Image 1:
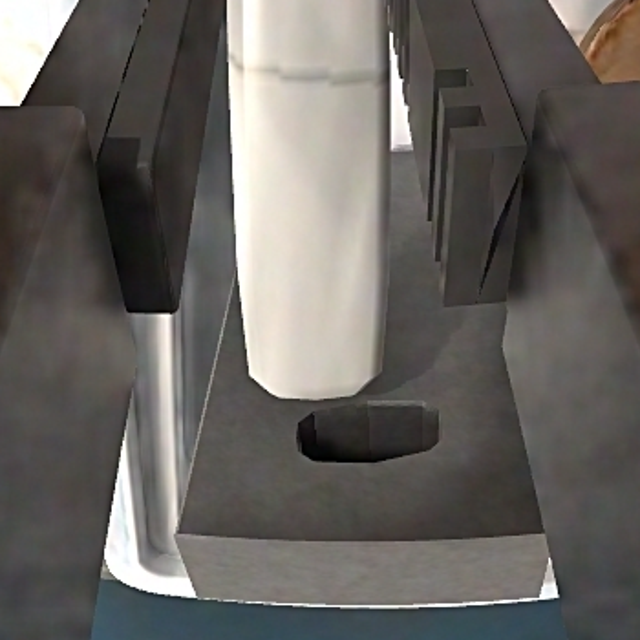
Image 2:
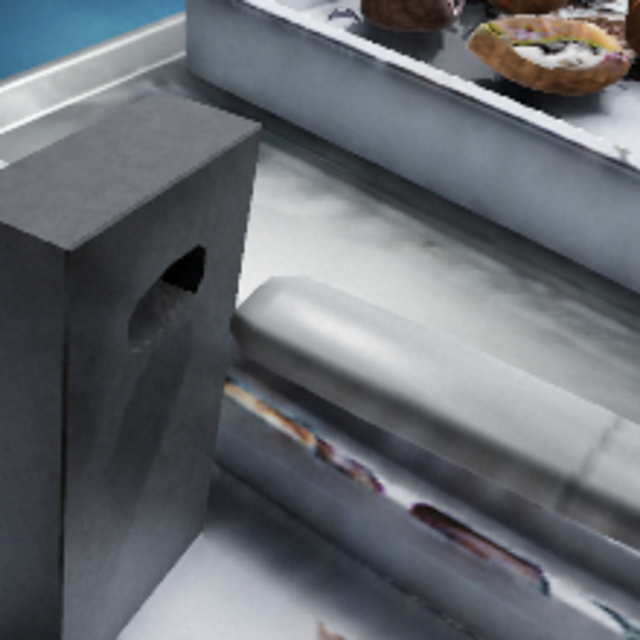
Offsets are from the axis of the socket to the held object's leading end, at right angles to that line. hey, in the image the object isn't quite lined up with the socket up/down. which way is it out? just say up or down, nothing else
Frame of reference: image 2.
up

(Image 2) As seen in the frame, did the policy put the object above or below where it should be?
Above

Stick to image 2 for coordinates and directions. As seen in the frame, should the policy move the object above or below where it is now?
Below

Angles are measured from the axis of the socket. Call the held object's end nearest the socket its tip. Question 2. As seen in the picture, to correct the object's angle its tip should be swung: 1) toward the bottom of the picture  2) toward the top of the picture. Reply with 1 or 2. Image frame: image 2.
1

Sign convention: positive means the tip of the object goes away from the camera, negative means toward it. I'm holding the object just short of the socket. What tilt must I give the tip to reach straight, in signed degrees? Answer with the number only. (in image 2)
-2.4

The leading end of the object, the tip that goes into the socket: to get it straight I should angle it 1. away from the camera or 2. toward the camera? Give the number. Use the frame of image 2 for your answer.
2

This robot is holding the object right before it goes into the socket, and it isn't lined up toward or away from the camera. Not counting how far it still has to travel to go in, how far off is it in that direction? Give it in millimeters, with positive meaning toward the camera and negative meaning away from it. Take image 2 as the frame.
-6.4 mm

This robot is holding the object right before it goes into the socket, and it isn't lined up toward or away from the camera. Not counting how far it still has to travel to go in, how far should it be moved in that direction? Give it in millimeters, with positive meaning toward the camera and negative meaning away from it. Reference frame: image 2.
+6.4 mm
